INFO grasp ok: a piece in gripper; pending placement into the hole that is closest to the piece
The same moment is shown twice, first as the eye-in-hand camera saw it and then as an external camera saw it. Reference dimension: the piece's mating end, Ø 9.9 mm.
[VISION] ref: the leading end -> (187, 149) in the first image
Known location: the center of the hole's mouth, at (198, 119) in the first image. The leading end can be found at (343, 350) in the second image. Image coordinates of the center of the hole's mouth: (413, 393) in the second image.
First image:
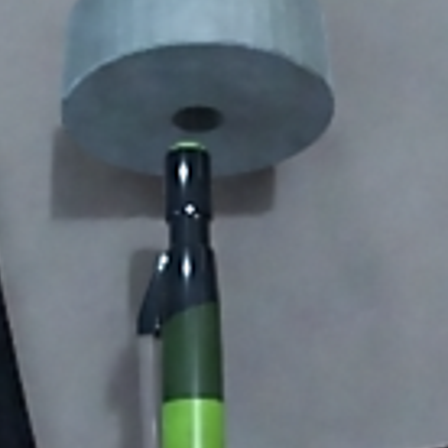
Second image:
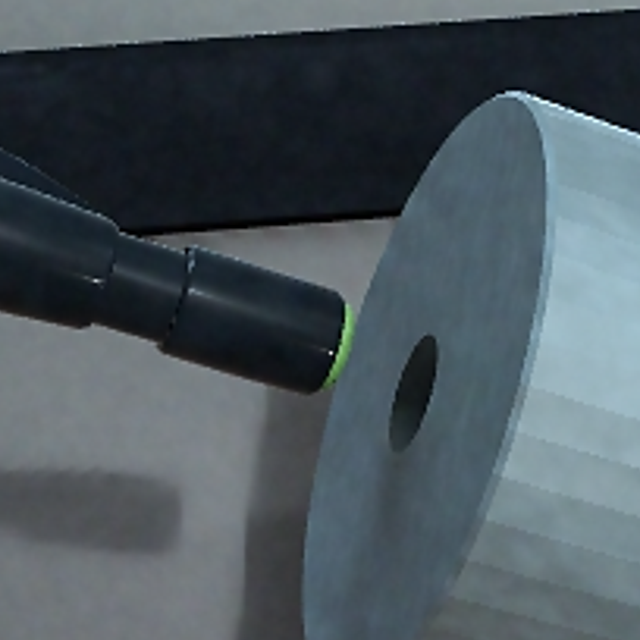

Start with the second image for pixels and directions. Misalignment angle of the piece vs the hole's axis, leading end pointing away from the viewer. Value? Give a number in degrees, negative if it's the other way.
0.3
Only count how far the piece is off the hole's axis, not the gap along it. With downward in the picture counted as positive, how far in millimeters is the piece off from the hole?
-1.9 mm
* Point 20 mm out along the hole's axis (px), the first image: (200, 208)
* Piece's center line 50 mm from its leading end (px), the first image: (193, 393)
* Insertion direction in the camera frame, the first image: [-0.02, -0.95, 0.32]
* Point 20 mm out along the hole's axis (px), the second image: (199, 329)
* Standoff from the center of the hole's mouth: 6.9 mm
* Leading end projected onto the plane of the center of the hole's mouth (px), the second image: (415, 372)
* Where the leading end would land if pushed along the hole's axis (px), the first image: (186, 119)
